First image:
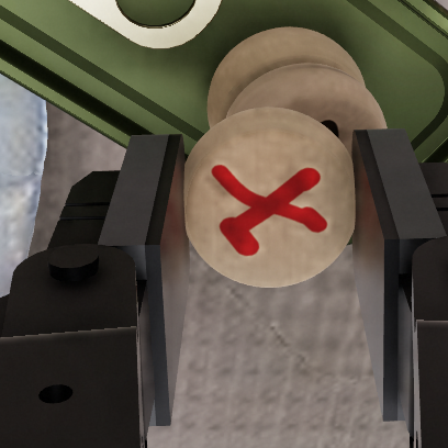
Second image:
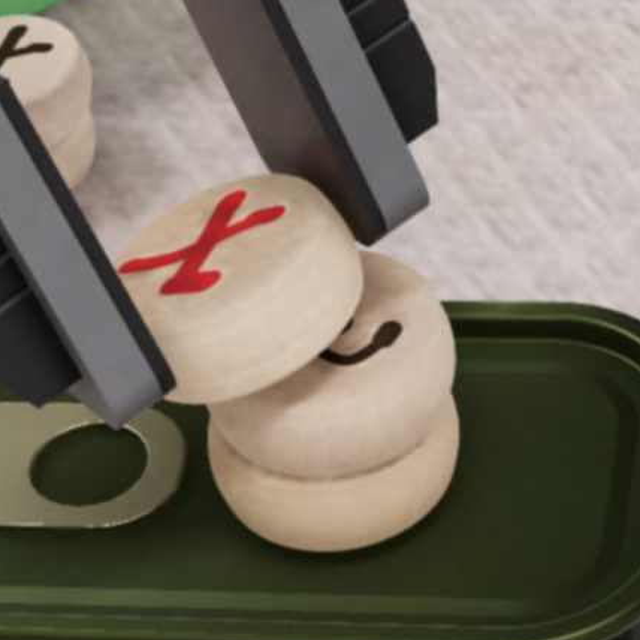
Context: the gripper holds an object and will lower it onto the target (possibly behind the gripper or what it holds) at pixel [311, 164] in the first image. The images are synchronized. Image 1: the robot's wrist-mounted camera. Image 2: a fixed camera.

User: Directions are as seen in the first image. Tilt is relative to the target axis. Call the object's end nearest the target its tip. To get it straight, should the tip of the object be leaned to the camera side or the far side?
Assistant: Lean it 16.9° to the camera side.

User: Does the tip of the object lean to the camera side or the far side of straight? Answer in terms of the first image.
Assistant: It leans to the far side, by 16.9°.

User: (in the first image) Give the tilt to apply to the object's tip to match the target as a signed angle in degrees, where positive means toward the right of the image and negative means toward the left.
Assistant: -5.1°

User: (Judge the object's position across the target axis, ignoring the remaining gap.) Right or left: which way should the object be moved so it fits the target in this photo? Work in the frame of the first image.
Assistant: right

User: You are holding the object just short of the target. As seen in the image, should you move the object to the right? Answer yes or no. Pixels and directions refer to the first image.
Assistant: Yes

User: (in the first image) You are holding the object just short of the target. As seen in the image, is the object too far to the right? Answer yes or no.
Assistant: No
